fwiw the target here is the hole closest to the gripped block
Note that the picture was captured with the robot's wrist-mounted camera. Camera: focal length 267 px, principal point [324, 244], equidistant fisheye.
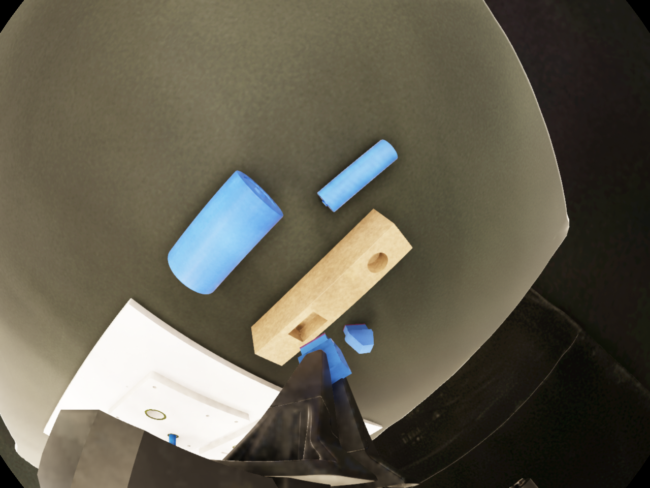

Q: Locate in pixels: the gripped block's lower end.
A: [315, 344]

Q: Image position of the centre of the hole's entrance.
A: [307, 327]

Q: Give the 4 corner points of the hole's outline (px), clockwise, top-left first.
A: [287, 334], [313, 311], [327, 320], [302, 342]

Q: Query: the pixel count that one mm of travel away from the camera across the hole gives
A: 1.1

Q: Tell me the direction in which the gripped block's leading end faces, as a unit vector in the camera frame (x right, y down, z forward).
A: [-0.28, -0.36, 0.89]

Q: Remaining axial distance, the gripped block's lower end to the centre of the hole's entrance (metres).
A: 0.0168 m

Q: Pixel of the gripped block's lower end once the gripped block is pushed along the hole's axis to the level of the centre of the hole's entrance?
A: [308, 325]

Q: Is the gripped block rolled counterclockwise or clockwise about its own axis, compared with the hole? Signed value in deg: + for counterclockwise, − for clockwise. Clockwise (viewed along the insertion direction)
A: -14

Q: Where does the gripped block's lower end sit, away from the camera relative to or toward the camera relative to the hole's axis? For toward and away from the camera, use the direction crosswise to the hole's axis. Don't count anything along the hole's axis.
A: toward

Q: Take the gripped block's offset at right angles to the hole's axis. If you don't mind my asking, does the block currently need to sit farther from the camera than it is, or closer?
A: farther

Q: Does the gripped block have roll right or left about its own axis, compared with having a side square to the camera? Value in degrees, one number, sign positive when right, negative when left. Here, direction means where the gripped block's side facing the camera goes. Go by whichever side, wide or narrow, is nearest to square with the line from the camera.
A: -15

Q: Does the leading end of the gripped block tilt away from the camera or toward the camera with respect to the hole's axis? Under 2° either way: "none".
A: away
